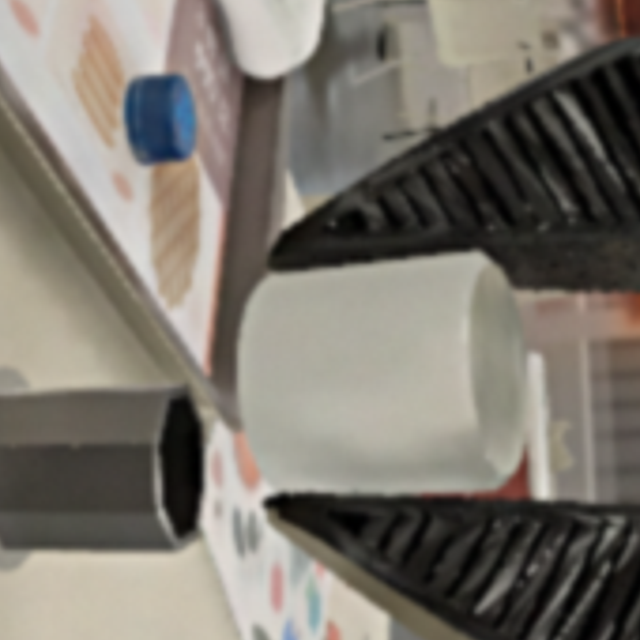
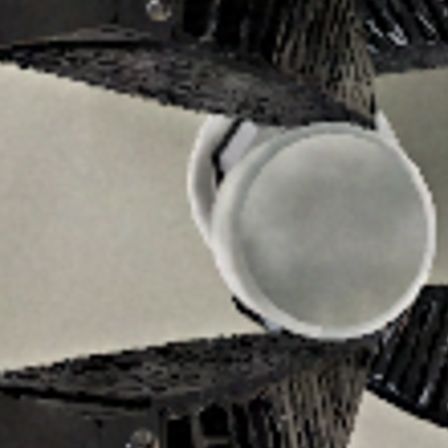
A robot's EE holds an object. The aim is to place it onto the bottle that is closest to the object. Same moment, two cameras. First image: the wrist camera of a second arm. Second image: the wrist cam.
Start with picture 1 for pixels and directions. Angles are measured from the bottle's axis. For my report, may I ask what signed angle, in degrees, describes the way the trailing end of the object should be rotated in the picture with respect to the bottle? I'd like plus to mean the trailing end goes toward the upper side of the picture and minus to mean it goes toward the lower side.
-2°

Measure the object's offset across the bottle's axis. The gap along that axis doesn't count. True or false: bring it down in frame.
True

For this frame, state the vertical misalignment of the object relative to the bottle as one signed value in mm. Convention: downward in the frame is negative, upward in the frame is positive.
+9.6 mm

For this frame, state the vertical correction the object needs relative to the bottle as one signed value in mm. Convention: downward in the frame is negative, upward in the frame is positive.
-9.6 mm

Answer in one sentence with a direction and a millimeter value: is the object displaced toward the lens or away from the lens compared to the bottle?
It is displaced 3.3 mm toward the lens.

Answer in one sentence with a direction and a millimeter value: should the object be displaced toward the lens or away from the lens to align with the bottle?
It should be displaced 3.3 mm away from the lens.

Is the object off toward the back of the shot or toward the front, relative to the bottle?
Toward the front

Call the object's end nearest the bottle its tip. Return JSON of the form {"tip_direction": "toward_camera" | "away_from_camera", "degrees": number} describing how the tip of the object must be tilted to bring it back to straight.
{"tip_direction": "toward_camera", "degrees": 11}

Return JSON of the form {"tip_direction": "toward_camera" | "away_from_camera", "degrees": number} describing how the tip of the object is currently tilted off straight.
{"tip_direction": "away_from_camera", "degrees": 11}
